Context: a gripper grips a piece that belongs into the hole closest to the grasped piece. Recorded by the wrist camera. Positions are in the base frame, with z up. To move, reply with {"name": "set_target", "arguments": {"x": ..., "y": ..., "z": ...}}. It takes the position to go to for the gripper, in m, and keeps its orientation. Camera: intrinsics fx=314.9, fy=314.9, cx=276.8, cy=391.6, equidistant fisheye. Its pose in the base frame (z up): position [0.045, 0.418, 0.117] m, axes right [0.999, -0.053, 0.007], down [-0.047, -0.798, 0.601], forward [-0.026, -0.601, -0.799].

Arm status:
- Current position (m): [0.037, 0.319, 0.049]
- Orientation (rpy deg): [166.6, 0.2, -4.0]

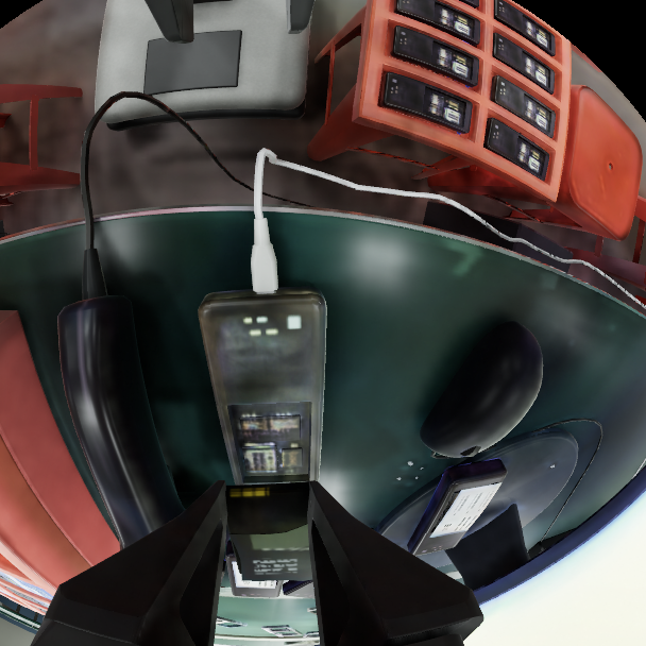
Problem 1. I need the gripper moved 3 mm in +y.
{"name": "set_target", "arguments": {"x": 0.037, "y": 0.322, "z": 0.049}}
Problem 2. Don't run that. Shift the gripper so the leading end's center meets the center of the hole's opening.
{"name": "set_target", "arguments": {"x": 0.038, "y": 0.329, "z": 0.010}}
